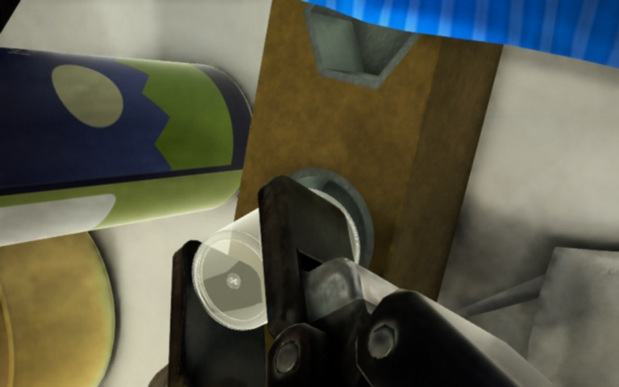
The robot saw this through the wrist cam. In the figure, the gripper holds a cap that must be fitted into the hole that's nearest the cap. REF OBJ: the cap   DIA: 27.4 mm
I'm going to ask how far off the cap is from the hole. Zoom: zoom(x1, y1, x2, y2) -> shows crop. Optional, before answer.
zoom(180, 70, 460, 350)
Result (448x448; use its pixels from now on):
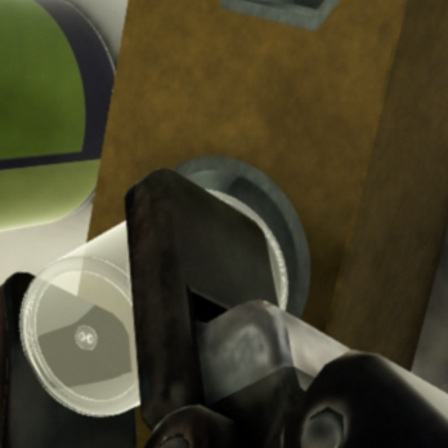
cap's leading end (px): [205, 277]
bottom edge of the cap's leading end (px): [233, 363]
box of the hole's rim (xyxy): [145, 170, 297, 351]
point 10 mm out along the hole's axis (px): [180, 271]
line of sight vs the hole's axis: 34.7°
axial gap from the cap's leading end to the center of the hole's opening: 5 mm
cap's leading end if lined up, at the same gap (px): [200, 265]
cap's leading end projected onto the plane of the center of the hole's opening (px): [222, 272]
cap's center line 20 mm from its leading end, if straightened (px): [124, 300]
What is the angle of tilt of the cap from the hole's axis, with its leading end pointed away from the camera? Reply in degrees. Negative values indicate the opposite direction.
+5.2
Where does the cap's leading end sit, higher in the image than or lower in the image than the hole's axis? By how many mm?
2 mm lower
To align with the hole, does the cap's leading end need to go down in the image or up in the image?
up
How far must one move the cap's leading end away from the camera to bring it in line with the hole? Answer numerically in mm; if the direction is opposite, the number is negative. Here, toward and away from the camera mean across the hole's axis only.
0
